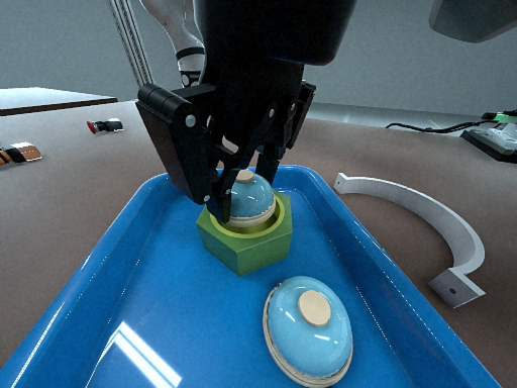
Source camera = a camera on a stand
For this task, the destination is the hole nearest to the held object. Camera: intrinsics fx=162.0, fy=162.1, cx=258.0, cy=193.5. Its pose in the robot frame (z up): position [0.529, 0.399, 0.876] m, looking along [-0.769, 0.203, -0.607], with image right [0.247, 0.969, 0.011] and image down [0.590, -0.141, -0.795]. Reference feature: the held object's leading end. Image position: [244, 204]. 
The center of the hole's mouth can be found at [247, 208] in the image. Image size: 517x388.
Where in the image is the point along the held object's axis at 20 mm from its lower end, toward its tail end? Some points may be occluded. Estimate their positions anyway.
[244, 190]

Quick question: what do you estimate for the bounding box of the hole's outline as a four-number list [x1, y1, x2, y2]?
[214, 189, 280, 234]

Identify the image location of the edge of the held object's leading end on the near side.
[245, 228]

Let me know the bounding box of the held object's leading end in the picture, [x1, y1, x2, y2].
[213, 187, 274, 228]

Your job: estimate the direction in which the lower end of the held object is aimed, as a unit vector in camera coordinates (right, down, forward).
[-0.02, 0.79, 0.61]

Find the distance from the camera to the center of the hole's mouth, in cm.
17.9 cm

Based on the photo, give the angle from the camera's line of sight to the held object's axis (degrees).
49

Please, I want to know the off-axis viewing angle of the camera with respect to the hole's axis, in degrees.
48

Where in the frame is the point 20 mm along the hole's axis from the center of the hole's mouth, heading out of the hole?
[247, 193]

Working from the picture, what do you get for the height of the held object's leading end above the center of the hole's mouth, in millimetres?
1.9

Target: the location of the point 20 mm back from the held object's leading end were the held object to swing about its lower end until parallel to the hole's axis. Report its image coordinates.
[244, 190]

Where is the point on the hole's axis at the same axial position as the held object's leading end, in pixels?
[247, 206]

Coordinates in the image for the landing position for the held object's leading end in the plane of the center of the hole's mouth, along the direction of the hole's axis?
[244, 206]

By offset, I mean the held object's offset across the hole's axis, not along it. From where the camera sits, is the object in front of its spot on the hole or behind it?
behind

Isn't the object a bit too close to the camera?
No

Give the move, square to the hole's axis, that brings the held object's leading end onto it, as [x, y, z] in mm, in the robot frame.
[3.8, 2.4, 0.0]

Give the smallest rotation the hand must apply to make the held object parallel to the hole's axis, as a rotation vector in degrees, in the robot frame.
[0, 0, 0]

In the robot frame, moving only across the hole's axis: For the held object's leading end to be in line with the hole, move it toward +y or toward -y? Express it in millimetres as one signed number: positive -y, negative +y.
-2.4

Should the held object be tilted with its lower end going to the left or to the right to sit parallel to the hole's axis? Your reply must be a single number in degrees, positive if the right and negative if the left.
0

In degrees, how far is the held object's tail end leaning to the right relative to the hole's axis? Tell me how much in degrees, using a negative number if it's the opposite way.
0
